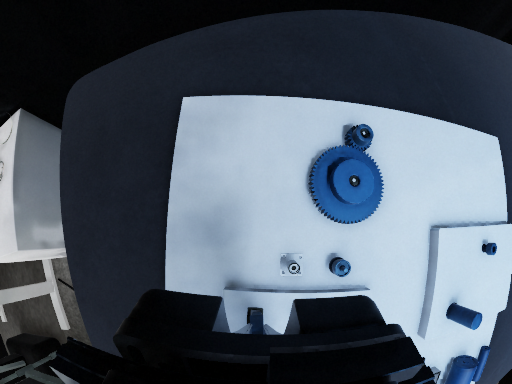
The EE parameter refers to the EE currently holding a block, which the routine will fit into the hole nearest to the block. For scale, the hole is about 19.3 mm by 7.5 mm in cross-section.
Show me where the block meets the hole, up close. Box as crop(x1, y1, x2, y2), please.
crop(210, 280, 310, 380)
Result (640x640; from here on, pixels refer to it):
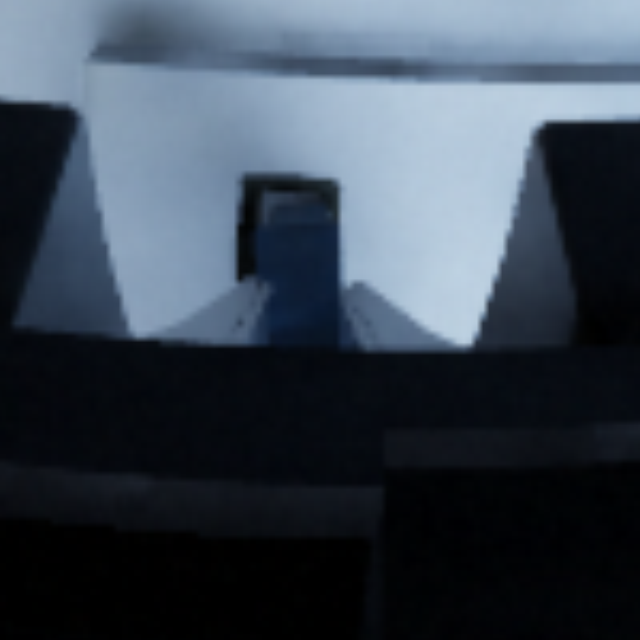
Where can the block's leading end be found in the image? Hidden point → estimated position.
(305, 269)
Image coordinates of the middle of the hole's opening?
(286, 264)
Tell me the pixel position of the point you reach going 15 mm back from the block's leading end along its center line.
(304, 324)
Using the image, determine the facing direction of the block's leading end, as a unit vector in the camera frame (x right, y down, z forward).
[0.02, 0.14, 0.99]
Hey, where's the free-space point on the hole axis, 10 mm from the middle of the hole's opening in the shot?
(282, 298)
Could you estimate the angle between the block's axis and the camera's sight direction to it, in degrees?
25
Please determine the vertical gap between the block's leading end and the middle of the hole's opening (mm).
1
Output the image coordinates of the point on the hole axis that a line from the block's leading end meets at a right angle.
(285, 267)
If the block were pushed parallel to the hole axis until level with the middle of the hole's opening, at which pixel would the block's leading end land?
(306, 266)
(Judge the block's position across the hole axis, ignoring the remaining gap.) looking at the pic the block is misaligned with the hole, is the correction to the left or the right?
to the left
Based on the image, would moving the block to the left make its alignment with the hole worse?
No
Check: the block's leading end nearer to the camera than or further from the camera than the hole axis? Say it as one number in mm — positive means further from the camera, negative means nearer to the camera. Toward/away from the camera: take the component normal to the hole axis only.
0
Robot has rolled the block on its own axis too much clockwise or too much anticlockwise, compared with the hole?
anticlockwise
